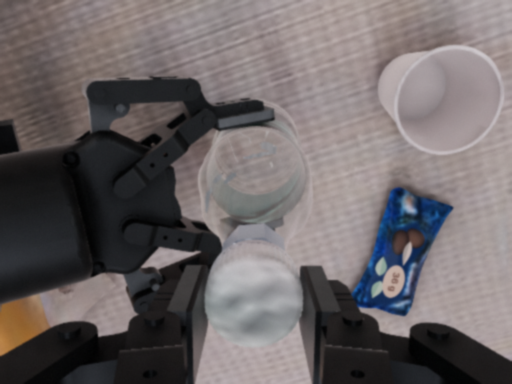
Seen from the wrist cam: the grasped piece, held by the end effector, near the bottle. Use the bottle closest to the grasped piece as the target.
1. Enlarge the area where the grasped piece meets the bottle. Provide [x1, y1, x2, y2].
[160, 210, 310, 360]
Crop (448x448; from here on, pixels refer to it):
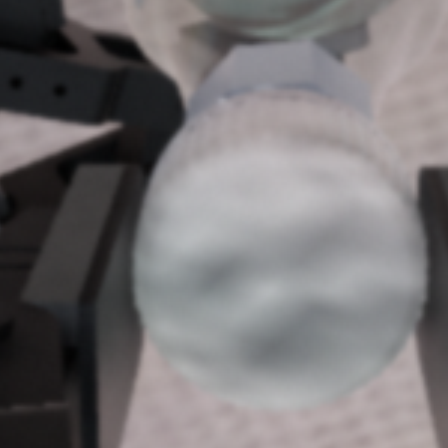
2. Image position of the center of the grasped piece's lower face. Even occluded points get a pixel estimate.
(280, 217)
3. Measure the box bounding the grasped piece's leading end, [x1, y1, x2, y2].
[145, 87, 415, 342]
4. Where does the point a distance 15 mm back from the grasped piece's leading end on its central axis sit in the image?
(280, 272)
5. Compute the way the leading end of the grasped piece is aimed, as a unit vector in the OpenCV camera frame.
[0.00, -0.19, 0.98]
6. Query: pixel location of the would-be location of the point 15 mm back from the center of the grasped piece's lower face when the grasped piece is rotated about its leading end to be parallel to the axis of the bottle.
(278, 290)
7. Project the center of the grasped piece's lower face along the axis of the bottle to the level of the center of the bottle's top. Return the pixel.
(282, 156)
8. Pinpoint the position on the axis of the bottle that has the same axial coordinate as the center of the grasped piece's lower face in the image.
(278, 234)
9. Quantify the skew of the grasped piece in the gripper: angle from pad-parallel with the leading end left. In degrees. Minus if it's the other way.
0
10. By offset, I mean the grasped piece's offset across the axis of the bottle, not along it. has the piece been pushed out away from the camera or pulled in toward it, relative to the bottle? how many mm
pulled in toward the camera, 2.2 mm
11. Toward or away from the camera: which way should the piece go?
Away from the camera
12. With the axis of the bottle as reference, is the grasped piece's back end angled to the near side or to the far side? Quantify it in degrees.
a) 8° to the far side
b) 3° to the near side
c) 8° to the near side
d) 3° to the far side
c
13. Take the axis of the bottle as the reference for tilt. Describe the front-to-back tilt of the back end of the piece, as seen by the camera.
Leaning toward the camera
